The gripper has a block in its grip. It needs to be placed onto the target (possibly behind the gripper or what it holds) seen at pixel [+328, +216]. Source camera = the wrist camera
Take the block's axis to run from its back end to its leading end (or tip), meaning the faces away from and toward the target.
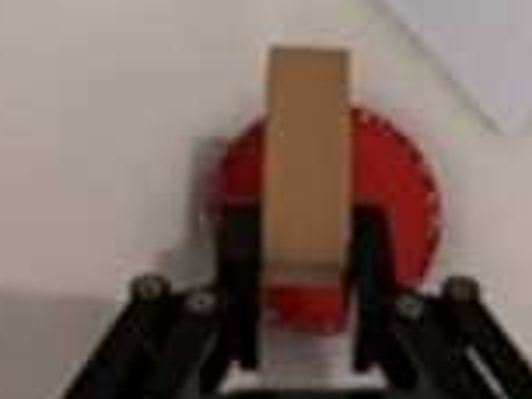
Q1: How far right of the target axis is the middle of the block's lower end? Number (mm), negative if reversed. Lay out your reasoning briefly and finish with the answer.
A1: Leading end at [300, 188], target at [328, 216]
Gap along the axis ≈ 36.5 mm
Pushed straight on, it lands at [281, 204]
Its miss has a component of 46.3 px left
Scale that way ≈ 3.73 px/mm
Offset = 46.3 / 3.73 = 12.4 mm
=> -12.4
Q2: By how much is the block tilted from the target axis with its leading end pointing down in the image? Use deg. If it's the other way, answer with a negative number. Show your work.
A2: Leading end at [300, 188]
20 mm back along its center line: [305, 163]
If it were straight, that would be at [314, 177]
The difference has a component of 13.3 px up in the image
At about 4.81 px/mm, that's 13.3 / 4.81 = 2.8 mm
Its back end leans asin(2.8 / 20) = 8° that way, so its leading end points down in the image
=> 8
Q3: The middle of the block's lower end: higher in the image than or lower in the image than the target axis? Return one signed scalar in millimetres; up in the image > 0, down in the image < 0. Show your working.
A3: Leading end at [300, 188], target at [328, 216]
Gap along the axis ≈ 36.5 mm
Pushed straight on, it lands at [281, 204]
Its miss has a component of 10.6 px up in the image
Scale that way ≈ 3.7 px/mm
Offset = 10.6 / 3.7 = 2.9 mm
=> 2.9
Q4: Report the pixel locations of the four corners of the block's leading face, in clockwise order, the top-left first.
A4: [266, 94], [338, 97], [337, 286], [259, 284]
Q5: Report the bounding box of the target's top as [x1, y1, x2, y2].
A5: [209, 101, 442, 332]
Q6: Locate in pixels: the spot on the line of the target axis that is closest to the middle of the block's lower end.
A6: [354, 202]
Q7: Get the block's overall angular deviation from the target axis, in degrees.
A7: 10°
